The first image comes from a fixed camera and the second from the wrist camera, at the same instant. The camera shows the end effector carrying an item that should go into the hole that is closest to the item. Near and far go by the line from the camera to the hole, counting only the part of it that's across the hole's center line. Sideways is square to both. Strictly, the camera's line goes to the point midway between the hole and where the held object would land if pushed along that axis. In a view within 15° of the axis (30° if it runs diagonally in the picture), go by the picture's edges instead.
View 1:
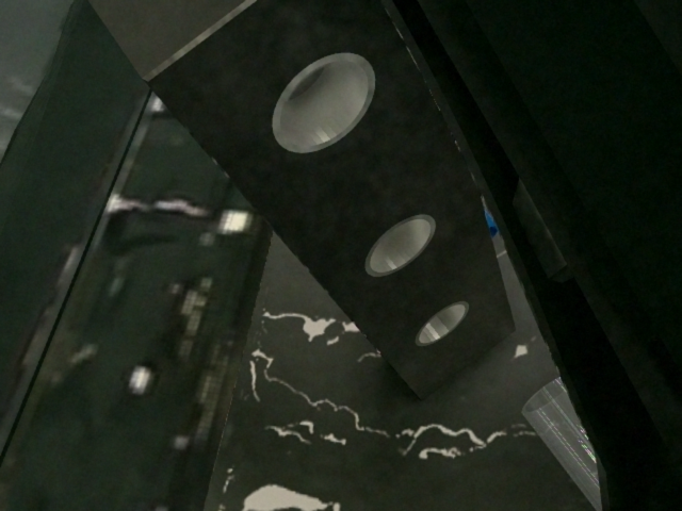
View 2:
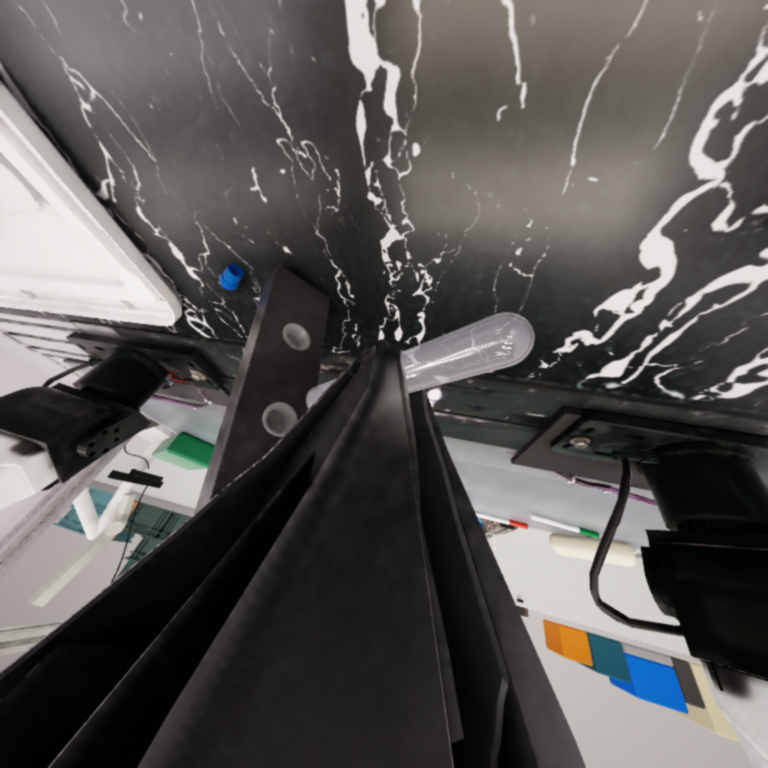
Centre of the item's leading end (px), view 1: (548, 394)
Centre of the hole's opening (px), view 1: (400, 246)
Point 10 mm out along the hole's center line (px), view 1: (427, 278)
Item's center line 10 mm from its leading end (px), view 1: (583, 438)
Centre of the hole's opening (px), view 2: (280, 418)
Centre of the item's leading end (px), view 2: (319, 401)
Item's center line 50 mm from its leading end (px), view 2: (421, 367)
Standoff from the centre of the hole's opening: 45.3 mm
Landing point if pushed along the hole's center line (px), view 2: (273, 421)
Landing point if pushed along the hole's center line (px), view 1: (410, 232)
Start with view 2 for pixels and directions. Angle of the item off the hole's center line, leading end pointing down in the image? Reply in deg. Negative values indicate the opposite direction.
-3.5
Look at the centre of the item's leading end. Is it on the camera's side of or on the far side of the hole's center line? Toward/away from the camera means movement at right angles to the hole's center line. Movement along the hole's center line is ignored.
Camera's side
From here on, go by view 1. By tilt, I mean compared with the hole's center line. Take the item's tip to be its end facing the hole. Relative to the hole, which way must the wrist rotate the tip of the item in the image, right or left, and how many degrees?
Left, 1.8 degrees
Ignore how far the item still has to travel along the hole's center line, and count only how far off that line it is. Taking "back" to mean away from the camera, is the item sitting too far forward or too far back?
too far forward
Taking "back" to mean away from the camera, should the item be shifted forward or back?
back
